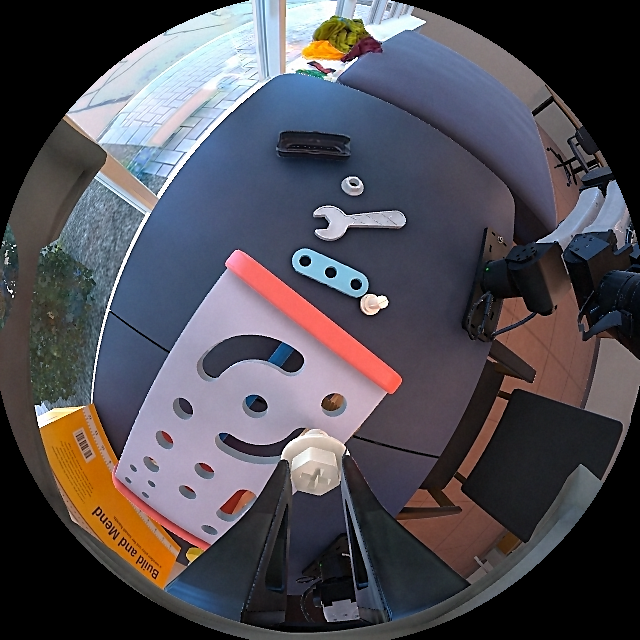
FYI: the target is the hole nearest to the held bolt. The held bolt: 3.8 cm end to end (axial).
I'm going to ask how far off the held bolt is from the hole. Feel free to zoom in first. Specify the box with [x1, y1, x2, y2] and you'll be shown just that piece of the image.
[230, 340, 390, 500]
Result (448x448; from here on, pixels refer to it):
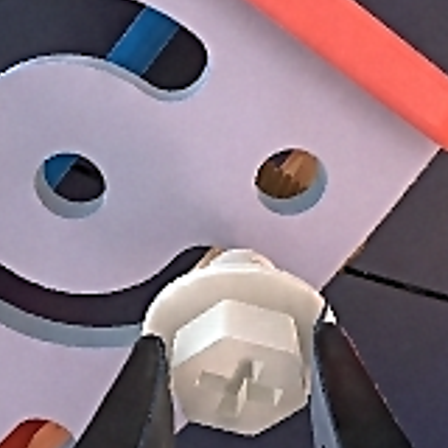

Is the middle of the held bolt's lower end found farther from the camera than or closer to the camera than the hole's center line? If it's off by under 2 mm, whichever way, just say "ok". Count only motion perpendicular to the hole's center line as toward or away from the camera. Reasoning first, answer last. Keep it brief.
Leading end at (239, 272), hole at (291, 182)
Gap along the axis ≈ 9.1 mm
Pushed straight in, it lands at (236, 253)
Its miss has a component of 54.1 px farther from the camera
Scale that way ≈ 4.07 px/mm
Offset = 54.1 / 4.07 = 13.3 mm
Answer: Farther

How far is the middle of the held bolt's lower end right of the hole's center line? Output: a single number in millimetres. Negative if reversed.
-15.4

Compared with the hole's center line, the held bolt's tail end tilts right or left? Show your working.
Leading end at (239, 272)
30 mm back along its center line: (237, 359)
If it were straight, that would be at (253, 358)
The difference has a component of 16.0 px left
At about 6.11 px/mm, that's 16.0 / 6.11 = 2.6 mm
Its tail end leans asin(2.6 / 30) = 5° that way, so its leading end points right
Answer: Left

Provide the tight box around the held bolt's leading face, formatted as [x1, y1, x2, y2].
[207, 246, 270, 298]

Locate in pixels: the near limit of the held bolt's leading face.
(231, 246)

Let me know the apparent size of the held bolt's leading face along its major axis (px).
63 px

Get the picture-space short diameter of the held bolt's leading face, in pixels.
52 px

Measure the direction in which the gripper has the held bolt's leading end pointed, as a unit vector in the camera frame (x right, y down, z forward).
[-0.01, -0.01, 1.00]

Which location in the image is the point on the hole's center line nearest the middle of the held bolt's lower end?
(298, 199)
